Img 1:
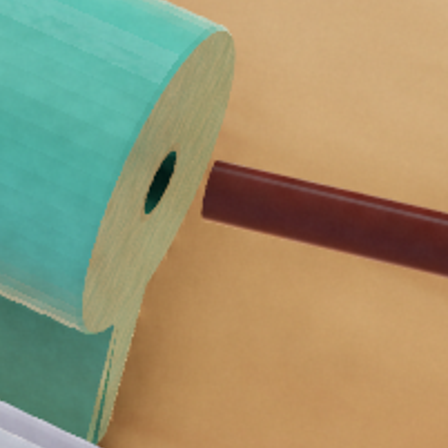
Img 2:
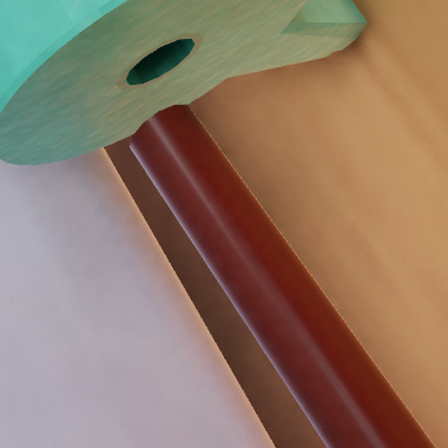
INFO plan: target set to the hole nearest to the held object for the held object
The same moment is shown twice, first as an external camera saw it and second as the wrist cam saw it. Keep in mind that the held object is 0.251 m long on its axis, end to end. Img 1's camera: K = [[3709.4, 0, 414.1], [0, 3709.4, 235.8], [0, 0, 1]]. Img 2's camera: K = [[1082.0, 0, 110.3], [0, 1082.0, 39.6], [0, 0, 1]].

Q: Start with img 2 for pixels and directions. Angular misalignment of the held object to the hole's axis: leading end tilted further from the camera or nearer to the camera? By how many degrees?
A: Further, 11°

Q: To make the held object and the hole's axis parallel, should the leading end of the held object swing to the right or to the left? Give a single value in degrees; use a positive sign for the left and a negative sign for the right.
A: -3

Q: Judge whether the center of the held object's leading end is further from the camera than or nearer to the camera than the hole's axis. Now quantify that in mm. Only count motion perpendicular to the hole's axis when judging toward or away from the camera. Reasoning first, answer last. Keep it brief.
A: Img 2: leading end at (161, 128), hole at (160, 62)
Img 1: leading end at (210, 190), hole at (160, 182)
Let g be the gap along the axis, d the offset away from img 2's camera, and s the offset to the right in img 2
s ≈ -3.1 mm
In img 2 it looks 5.1 mm out along the axis: 0.95 g + 0.31 d + 0.01 s = 5.1
In img 1 it looks -1.4 mm across the axis (down is positive): 0.99 d - 0.13 s = -1.4
Solving: g = 6.0 mm, d = -1.8 mm
Final answer: Nearer, 1.8 mm

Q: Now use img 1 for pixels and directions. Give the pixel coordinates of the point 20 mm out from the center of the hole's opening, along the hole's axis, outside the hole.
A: (330, 259)

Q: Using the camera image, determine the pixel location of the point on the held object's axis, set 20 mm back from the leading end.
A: (395, 233)

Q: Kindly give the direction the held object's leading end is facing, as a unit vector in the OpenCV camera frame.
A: [-0.97, -0.22, 0.12]

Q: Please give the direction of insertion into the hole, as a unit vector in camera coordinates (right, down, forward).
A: [-0.90, -0.40, 0.17]

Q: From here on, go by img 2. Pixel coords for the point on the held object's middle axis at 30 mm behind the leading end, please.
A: (366, 426)

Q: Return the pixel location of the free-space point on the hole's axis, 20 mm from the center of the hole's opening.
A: (276, 249)

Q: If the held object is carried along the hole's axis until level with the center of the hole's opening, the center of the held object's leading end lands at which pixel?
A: (128, 74)

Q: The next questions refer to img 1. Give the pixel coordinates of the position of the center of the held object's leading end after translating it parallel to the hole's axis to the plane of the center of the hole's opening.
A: (159, 167)

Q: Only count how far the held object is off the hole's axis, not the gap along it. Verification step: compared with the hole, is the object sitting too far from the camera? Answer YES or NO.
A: NO

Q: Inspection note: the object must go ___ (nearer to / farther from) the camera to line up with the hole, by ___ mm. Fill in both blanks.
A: Farther from, 3.3 mm

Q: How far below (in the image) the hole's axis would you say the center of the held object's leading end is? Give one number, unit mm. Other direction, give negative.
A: -1.4

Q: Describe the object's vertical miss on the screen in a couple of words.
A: Too far up
